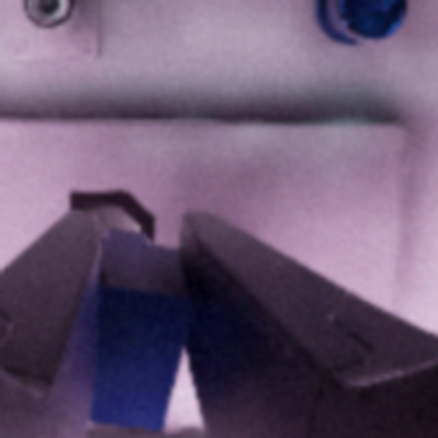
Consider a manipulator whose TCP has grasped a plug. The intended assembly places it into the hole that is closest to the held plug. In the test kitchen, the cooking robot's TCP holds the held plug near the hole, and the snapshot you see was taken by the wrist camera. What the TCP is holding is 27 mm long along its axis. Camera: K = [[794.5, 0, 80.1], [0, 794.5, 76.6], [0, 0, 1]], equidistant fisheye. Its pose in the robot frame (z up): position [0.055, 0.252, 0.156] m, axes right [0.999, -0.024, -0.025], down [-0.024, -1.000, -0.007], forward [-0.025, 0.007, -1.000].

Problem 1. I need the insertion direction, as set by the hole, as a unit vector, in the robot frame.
[0.00, 0.00, -1.00]
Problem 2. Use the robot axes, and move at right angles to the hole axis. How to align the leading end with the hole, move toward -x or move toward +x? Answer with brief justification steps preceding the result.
Move to the right ≈ -1.6 mm, along [1.00, -0.02, 0.00]
Move toward the bottom of the picture ≈ -0.2 mm, along [-0.02, -1.00, 0.00]
x: -1.6 × 1.0 + -0.2 × -0.02 = -1.6 mm
=> -x
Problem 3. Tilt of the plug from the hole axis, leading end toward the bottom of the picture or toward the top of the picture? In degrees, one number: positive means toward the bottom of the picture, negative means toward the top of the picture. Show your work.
Leading end at (122, 278)
20 mm back along its center line: (131, 338)
If it were straight, that would be at (126, 313)
The difference has a component of 25.7 px toward the bottom of the picture
At about 6.84 px/mm, that's 25.7 / 6.84 = 3.8 mm
Its tail end leans asin(3.8 / 20) = 11° that way, so its leading end points toward the top of the picture
=> -11
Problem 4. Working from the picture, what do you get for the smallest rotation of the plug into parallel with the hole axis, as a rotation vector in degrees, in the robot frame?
[-11, -2, 0]
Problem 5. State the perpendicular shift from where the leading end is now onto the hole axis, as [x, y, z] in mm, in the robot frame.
[-1.6, 0.2, 0.0]
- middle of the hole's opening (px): (111, 256)
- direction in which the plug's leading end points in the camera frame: [-0.01, -0.18, 0.98]
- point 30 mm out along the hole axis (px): (113, 300)
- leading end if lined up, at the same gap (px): (112, 277)
